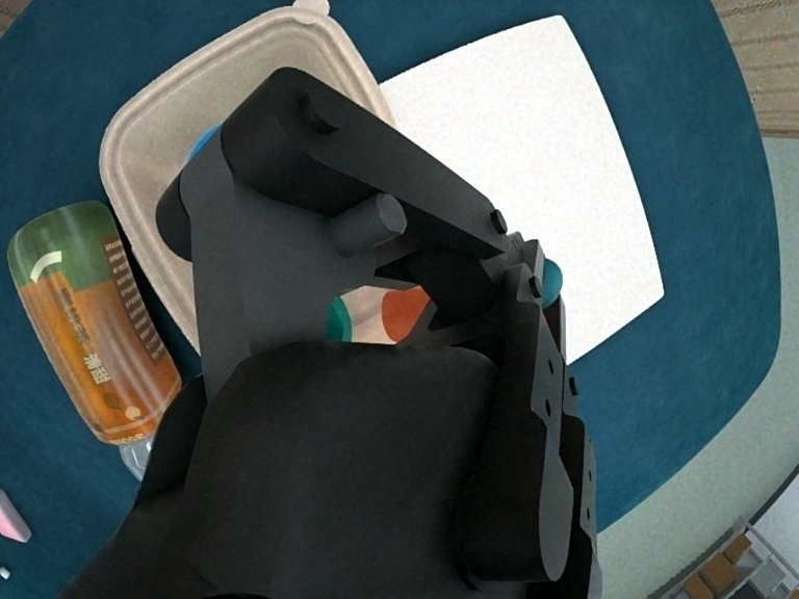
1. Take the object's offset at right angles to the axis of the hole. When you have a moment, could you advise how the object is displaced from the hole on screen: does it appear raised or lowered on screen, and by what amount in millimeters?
Lowered, 1.7 mm

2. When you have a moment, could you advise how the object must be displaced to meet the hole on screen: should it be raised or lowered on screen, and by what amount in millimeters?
Raised, 1.7 mm

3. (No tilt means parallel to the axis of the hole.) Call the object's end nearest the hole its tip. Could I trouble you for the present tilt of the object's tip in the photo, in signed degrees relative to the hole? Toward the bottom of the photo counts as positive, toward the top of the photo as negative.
-2°

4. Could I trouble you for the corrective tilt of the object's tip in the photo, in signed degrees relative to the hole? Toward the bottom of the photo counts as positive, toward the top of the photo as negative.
+2°

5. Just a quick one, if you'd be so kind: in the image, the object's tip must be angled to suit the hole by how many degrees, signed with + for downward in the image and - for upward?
+2°

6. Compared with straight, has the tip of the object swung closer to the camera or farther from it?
closer
